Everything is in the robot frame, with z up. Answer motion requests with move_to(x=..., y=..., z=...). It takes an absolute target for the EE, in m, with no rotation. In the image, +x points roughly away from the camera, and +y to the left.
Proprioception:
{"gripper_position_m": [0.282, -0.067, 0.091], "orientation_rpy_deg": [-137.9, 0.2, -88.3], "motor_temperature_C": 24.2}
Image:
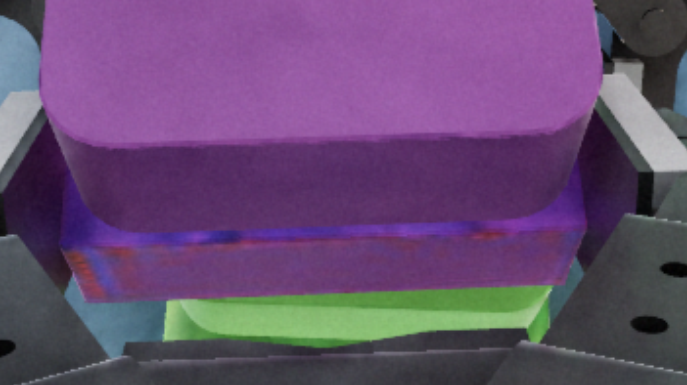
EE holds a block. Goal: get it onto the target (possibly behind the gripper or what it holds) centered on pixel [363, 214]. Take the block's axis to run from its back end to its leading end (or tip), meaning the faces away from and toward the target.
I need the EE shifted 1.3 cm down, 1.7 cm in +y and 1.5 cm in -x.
move_to(x=0.267, y=-0.050, z=0.078)
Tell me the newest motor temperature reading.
24.2 C
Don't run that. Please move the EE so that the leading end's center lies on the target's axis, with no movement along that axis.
move_to(x=0.284, y=-0.073, z=0.091)
